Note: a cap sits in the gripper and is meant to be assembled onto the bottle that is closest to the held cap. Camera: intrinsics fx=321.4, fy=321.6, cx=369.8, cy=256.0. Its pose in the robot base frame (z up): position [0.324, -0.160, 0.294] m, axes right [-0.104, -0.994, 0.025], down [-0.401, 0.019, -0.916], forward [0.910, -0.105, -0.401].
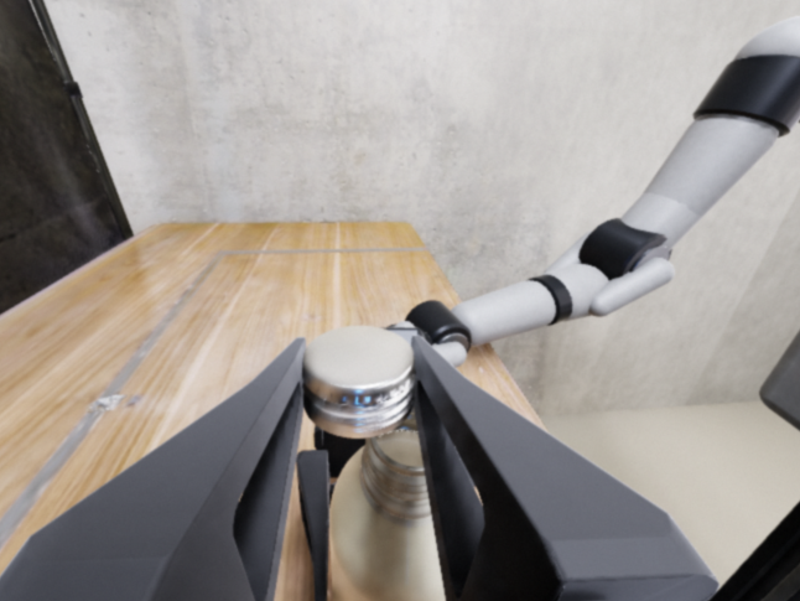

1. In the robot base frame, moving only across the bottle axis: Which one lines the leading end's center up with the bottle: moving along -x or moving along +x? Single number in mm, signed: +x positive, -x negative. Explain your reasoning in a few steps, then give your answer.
Move right ≈ 19.9 mm, along [-0.20, -0.98, 0.00]
Move to the far side ≈ 6.1 mm, along [0.98, -0.20, 0.00]
x: 19.9 × -0.2 + 6.1 × 0.98 = 2.0 mm
Final answer: +2.0
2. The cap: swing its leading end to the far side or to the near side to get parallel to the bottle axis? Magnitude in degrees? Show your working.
Leading end at [359, 393]
10 mm back along its center line: [359, 368]
If it were straight, that would be at [359, 371]
The difference has a component of 2.8 px to the far side
At about 2.15 px/mm, that's 2.8 / 2.15 = 1.3 mm
Its back end leans asin(1.3 / 10) = 7° that way, so its leading end points to the near side
Final answer: 7° to the far side
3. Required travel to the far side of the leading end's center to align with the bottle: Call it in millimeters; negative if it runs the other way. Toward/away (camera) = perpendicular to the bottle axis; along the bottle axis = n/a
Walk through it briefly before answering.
Leading end at [359, 393], bottle at [411, 428]
Gap along the axis ≈ 22.4 mm
Pushed straight on, it lands at [358, 437]
Its miss has a component of 14.4 px to the near side
Scale that way ≈ 2.34 px/mm
Offset = 14.4 / 2.34 = 6.2 mm
Final answer: +6.2
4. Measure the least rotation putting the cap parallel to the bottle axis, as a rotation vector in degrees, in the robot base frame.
[0, -8, 0]
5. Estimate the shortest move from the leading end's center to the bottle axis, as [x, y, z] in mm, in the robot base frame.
[2.0, -20.8, 0.0]
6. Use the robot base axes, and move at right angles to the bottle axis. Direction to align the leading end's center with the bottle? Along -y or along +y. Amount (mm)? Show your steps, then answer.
Move right ≈ 19.9 mm, along [-0.20, -0.98, 0.00]
Move to the far side ≈ 6.1 mm, along [0.98, -0.20, 0.00]
y: 19.9 × -0.98 + 6.1 × -0.2 = -20.7 mm
Final answer: 20.7 mm -y
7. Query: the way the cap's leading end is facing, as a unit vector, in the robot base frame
[-0.13, 0.00, -0.99]
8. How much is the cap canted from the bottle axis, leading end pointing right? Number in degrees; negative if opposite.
+2
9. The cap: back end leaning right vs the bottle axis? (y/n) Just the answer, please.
no
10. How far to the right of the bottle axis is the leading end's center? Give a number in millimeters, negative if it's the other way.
-19.9
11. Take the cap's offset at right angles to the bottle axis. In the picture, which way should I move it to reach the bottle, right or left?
right
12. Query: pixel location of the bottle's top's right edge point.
[454, 433]
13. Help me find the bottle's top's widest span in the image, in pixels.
89
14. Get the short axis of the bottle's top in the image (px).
74
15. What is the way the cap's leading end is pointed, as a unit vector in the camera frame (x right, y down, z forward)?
[-0.01, 0.96, 0.27]
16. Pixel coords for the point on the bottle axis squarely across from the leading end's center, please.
[415, 385]
